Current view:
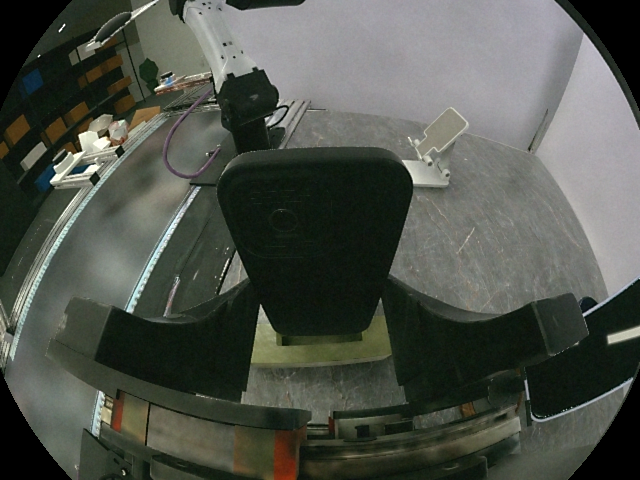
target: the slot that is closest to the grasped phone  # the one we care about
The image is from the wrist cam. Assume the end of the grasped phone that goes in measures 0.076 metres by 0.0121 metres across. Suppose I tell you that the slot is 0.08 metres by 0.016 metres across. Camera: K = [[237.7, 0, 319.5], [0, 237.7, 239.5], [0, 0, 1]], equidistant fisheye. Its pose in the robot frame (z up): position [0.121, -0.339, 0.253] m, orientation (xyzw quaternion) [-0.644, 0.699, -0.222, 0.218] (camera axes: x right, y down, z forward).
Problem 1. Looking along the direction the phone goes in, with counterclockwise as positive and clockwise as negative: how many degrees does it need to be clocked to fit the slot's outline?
2°
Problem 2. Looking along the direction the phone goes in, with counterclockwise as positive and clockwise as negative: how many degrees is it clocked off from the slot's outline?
-2°
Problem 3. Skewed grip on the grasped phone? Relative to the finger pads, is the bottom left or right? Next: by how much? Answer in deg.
right, 1°
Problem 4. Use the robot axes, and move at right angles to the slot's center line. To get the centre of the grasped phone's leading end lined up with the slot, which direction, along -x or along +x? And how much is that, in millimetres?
-x, 2.8 mm
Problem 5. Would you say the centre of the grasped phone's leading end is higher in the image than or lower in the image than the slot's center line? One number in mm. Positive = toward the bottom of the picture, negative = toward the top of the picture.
-2.8
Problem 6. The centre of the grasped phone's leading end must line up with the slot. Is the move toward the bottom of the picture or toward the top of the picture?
down
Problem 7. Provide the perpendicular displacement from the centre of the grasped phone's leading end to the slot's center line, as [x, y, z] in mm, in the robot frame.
[-2.8, 0.1, 0.0]
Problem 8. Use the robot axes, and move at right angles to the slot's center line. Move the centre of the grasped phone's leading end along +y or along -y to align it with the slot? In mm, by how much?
+y, 0.1 mm
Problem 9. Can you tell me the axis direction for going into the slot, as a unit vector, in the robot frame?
[0.00, 0.00, -1.00]
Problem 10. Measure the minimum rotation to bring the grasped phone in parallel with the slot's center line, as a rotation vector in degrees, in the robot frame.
[0, -7, 0]
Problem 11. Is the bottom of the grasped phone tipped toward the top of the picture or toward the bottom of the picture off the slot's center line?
down
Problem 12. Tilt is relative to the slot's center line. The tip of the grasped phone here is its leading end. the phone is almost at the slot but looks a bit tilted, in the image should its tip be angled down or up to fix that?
its tip should be angled up.
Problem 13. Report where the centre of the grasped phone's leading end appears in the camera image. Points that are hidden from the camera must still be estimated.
(321, 329)
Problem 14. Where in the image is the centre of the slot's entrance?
(321, 335)
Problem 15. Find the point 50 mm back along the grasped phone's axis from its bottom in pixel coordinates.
(319, 301)
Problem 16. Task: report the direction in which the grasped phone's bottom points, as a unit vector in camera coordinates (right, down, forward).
[0.03, 0.69, 0.72]
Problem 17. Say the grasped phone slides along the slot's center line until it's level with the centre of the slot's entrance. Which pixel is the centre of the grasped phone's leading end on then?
(321, 332)
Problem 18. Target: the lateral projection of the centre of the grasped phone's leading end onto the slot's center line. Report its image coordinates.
(321, 332)
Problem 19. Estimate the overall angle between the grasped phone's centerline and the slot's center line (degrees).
7°
